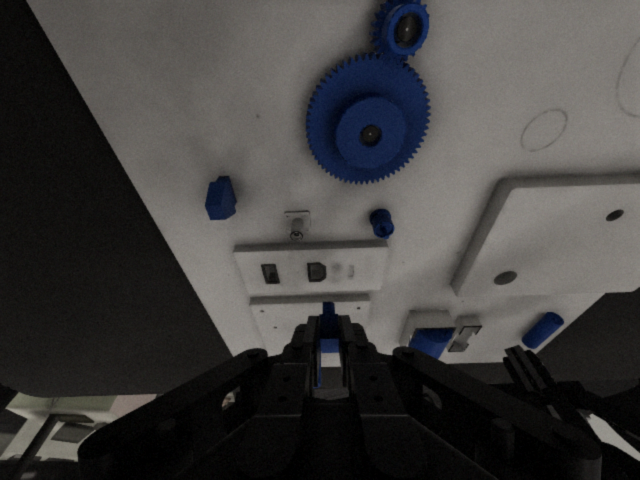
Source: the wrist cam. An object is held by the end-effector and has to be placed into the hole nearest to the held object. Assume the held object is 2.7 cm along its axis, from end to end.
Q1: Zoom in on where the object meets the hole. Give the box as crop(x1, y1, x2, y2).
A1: crop(280, 220, 410, 350)
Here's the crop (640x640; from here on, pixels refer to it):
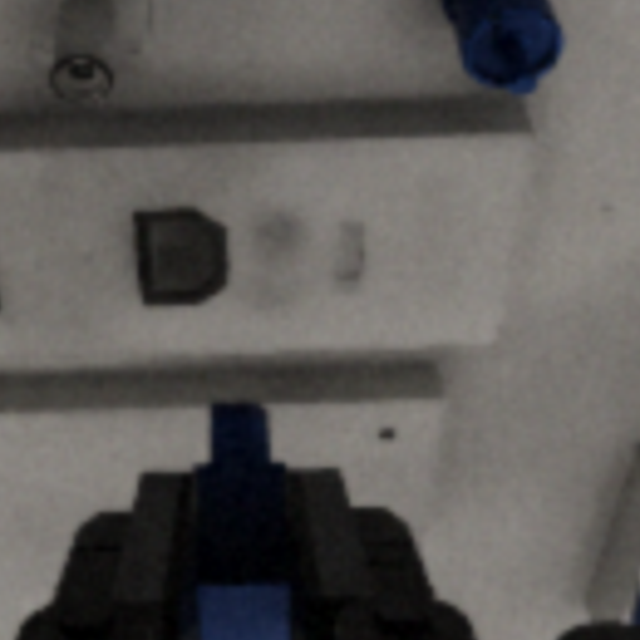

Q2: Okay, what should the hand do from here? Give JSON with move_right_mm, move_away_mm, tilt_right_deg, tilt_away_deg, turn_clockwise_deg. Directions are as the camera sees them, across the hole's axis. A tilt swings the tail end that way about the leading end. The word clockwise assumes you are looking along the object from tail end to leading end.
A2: {"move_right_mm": -8.4, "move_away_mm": 0.2, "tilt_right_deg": 1, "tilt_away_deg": -4, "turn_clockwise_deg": 0}

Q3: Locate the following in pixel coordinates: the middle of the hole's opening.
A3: (182, 259)

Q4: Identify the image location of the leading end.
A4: (241, 433)

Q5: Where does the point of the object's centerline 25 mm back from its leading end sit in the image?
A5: (245, 609)

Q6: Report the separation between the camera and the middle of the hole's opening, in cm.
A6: 20.1 cm

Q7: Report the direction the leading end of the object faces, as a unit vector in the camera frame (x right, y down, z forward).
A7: [0.00, -0.70, 0.71]

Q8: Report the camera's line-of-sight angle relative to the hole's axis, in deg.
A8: 48.1 degrees

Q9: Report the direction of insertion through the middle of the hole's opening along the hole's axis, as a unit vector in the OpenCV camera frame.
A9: [-0.01, -0.65, 0.76]

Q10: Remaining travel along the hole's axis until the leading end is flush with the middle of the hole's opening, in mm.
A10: 33.4 mm

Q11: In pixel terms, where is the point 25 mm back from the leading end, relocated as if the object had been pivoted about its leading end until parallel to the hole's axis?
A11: (248, 602)

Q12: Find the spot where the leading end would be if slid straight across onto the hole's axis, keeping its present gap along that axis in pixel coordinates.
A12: (182, 435)

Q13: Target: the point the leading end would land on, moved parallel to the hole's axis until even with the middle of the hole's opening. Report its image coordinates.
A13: (233, 257)

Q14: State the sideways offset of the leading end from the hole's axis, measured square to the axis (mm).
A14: 8.4 mm
